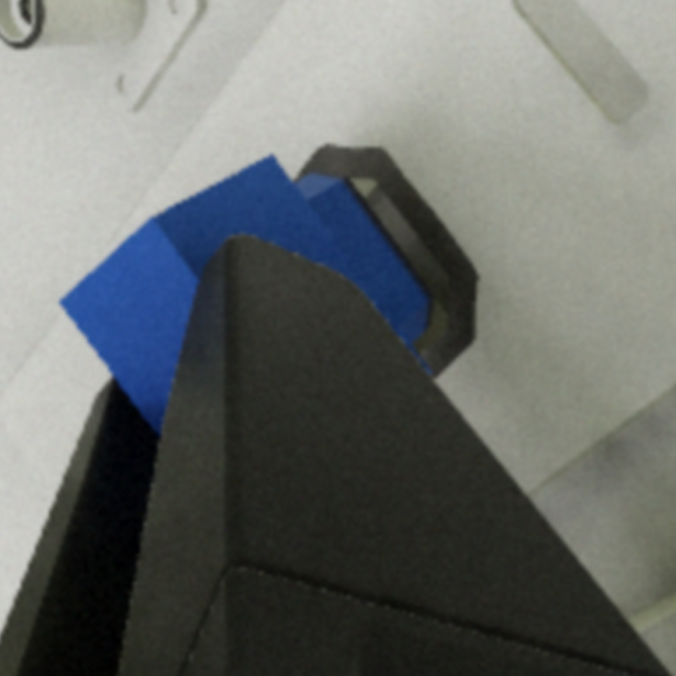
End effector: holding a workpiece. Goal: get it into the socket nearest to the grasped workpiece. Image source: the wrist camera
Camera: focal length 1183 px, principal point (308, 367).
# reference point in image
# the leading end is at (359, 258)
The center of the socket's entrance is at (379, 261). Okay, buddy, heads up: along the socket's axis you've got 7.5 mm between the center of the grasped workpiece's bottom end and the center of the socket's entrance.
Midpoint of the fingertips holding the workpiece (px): (229, 341)
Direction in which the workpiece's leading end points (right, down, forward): [0.48, -0.40, 0.78]
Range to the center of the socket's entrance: 11.2 cm
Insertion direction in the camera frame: [0.60, -0.25, 0.76]
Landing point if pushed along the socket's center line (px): (405, 243)
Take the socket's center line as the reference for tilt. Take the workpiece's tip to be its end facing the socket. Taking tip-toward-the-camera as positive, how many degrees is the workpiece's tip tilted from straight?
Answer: -4.3 degrees
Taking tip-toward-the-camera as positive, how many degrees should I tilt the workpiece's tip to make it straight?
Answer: 4.3 degrees
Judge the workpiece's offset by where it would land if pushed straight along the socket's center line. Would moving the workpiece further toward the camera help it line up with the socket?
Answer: No
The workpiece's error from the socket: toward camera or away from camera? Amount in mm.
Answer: Toward camera, 3 mm.
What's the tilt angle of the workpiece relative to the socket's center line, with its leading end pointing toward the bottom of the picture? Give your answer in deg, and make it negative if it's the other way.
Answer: -10.5
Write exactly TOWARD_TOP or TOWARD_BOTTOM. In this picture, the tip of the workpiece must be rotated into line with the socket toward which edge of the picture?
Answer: TOWARD_BOTTOM
